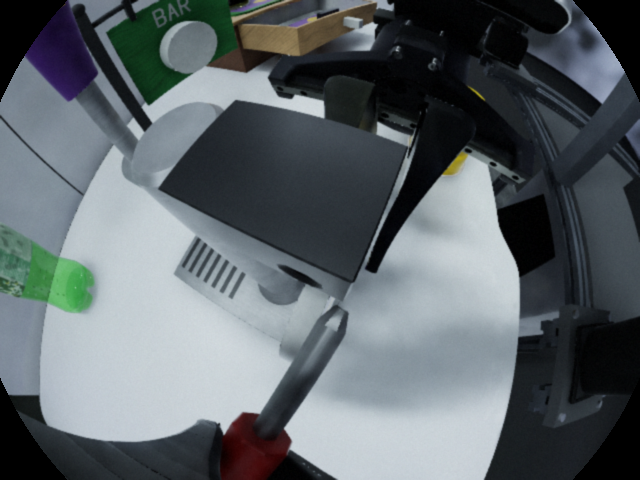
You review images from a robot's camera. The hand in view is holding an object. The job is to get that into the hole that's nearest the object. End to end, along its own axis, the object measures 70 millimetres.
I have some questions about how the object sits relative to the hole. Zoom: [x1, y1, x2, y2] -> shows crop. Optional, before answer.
[220, 170, 500, 450]
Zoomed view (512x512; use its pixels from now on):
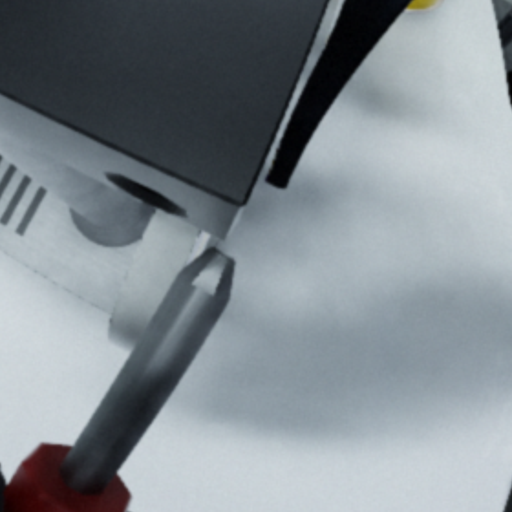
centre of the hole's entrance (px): (147, 192)
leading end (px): (223, 252)
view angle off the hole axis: 81.1°
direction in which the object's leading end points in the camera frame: [0.48, -0.87, 0.11]
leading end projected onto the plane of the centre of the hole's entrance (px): (230, 238)
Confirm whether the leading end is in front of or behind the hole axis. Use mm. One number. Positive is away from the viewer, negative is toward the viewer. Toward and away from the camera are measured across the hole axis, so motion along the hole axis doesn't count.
3.7
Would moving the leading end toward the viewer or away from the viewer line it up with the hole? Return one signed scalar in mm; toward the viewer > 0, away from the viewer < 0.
3.7
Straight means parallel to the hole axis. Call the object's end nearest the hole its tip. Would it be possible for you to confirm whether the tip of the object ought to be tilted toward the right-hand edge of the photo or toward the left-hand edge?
It ought to be tilted toward the left-hand edge.
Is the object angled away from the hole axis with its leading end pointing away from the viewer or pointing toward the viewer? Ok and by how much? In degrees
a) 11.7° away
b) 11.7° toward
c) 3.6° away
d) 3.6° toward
b
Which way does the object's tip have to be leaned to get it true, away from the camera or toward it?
Away
